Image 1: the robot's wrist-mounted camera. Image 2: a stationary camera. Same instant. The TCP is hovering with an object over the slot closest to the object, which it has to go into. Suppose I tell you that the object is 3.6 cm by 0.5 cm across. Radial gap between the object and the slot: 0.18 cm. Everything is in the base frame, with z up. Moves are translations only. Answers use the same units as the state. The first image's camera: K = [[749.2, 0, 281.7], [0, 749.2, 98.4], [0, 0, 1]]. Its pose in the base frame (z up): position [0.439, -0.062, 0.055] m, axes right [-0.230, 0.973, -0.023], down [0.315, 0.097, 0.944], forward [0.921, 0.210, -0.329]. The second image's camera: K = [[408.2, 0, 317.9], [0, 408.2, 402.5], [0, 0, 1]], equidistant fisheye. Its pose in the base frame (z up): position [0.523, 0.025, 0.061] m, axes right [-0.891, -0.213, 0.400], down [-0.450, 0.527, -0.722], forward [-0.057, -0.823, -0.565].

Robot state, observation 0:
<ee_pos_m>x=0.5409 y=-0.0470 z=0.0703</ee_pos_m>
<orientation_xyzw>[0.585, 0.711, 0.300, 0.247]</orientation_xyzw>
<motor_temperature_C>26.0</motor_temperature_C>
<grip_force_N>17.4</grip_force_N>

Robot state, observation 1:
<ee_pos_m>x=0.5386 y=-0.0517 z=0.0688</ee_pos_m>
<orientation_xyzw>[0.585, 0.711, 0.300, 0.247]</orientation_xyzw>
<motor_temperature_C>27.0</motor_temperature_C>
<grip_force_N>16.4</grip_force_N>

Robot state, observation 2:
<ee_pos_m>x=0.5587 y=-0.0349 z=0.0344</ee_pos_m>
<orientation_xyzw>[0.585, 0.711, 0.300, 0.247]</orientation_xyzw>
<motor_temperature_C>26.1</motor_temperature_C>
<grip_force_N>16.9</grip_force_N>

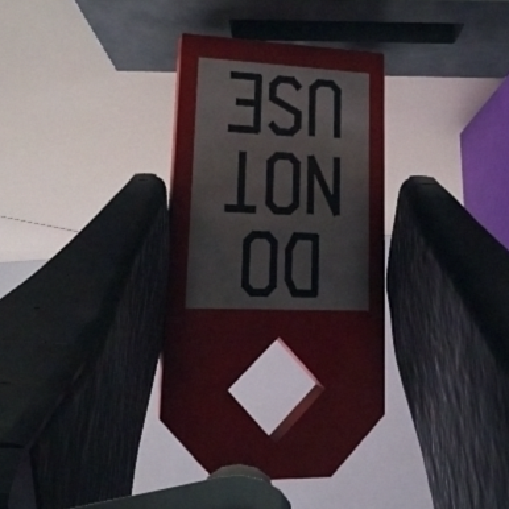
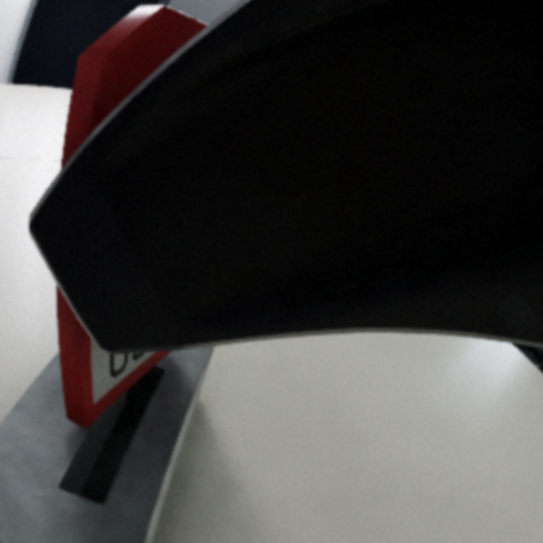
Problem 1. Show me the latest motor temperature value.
26.1 C

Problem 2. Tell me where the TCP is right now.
x=0.5587 y=-0.0349 z=0.0344

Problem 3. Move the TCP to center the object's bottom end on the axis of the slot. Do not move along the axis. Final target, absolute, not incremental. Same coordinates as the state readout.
x=0.5544 y=-0.0250 z=0.0344
